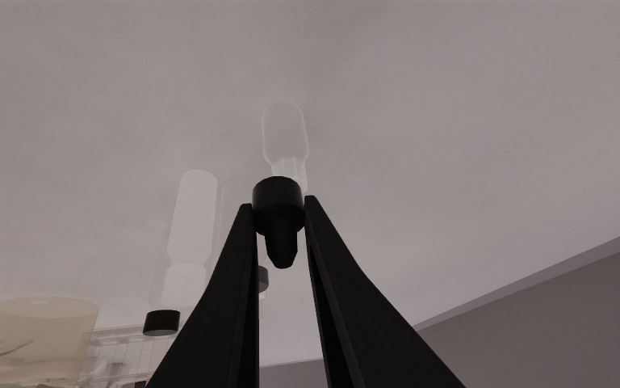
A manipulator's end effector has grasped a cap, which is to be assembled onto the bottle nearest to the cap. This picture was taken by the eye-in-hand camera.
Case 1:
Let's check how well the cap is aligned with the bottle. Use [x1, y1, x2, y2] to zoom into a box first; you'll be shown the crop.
[180, 130, 370, 320]
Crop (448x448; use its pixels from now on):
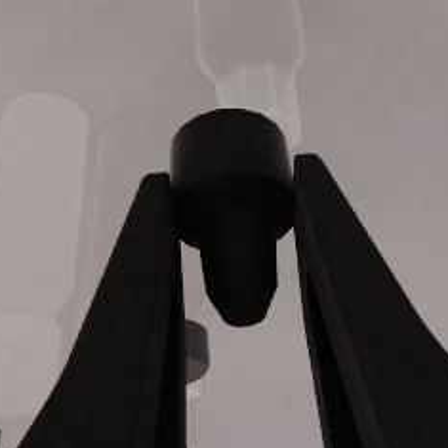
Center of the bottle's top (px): [260, 136]
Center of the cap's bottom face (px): [229, 151]
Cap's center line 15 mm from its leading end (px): [234, 226]
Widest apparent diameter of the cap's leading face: 118 px
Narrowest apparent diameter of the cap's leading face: 82 px
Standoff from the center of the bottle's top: 4.3 mm
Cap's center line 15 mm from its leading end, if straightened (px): [235, 235]
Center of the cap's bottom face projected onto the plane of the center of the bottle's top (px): [227, 130]
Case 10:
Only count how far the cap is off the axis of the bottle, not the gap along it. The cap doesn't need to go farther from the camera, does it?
Yes, it does.
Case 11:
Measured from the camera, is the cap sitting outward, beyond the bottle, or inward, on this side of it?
Inward
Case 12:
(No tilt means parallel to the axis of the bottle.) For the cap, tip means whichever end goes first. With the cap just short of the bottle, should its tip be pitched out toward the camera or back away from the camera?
Out toward the camera
